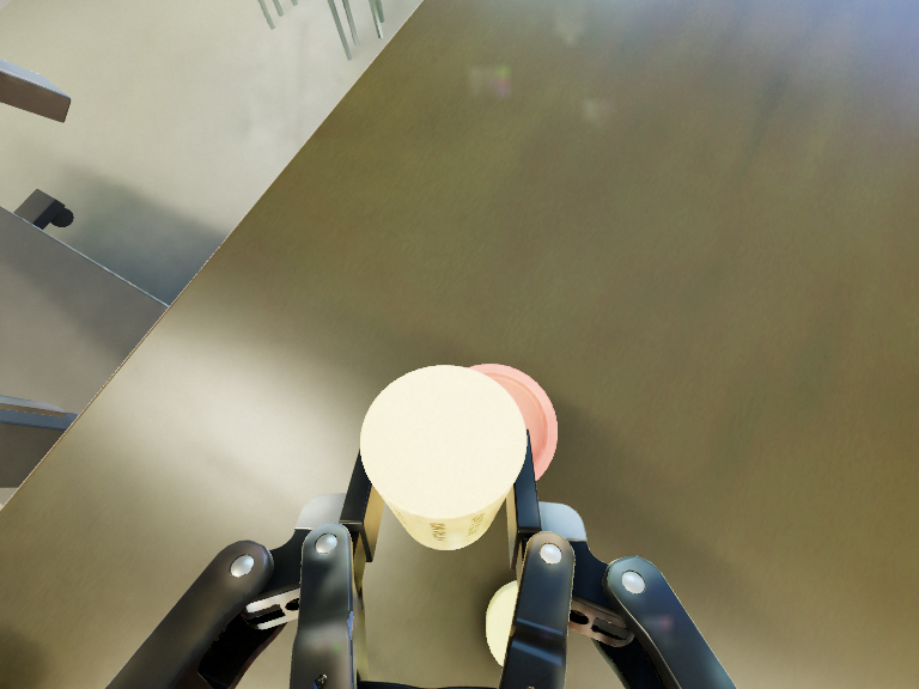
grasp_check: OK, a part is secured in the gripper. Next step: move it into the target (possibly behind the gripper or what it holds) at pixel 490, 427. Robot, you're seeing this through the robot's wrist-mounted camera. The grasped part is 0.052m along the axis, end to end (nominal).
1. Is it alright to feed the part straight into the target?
No. Swing the part's tail end 3° left and 20° toward the bottom of the picture, pivoting on its lower end. Move the part 17 mm right and 26 mm toward the top of the picture. Then push it straight in.
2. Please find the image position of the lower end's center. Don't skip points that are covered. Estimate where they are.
(447, 496)
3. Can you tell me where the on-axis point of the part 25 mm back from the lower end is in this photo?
(445, 470)
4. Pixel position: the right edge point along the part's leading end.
(497, 497)
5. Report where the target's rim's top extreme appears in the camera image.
(489, 372)
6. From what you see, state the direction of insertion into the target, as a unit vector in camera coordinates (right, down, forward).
[0.06, 0.30, 0.95]
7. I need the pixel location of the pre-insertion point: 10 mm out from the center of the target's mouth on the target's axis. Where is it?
(491, 424)
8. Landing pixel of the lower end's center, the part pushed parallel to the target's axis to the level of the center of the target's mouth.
(448, 495)
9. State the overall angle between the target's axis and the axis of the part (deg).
21
